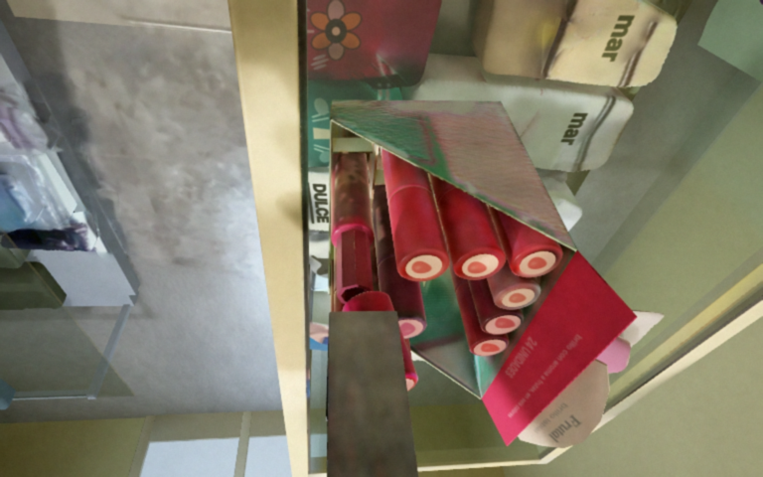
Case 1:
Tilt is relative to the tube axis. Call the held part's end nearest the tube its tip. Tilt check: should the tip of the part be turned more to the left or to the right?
right
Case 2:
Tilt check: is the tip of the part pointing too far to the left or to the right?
left
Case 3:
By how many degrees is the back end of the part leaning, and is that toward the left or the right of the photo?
11°, toward the right.
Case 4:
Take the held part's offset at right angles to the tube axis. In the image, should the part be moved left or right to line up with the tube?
Left
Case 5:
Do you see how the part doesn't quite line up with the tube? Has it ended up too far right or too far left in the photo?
It's ended up too far right.
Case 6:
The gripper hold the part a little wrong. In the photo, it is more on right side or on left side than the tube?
Right side
